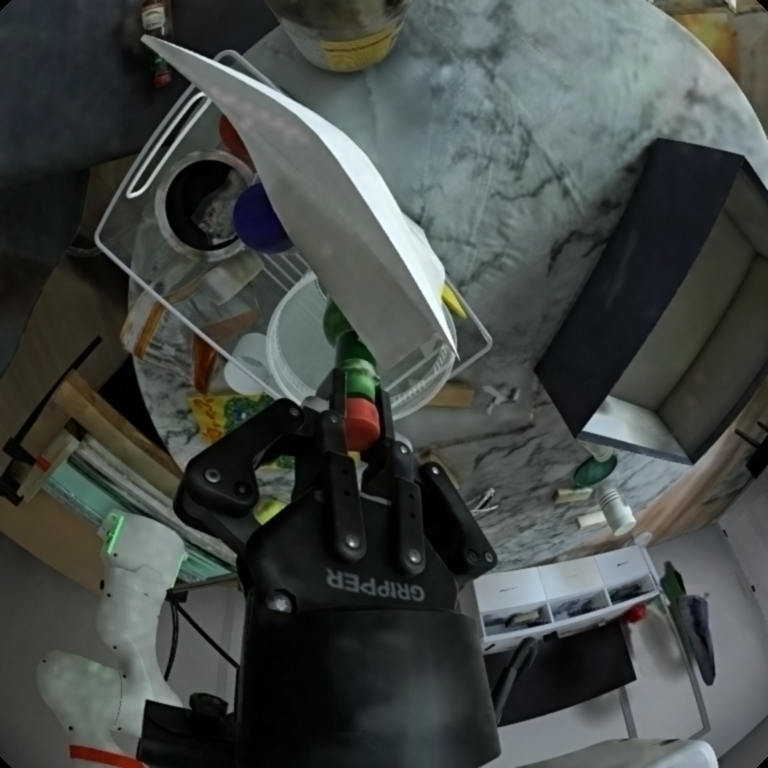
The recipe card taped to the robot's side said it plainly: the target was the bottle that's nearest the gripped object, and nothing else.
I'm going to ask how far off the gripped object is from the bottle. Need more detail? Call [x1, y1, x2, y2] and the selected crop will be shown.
[310, 360, 410, 460]
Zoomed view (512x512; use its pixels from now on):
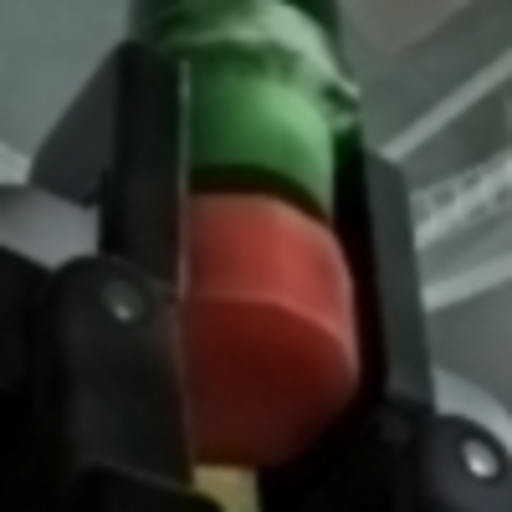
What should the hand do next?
Shift the gripped object 1.6 mm to the near side. Then push it straight on.
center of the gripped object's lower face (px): (228, 282)
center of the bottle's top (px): (230, 242)
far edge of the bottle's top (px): (230, 318)
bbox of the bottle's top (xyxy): [128, 162, 332, 317]
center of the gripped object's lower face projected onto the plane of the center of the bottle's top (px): (228, 254)
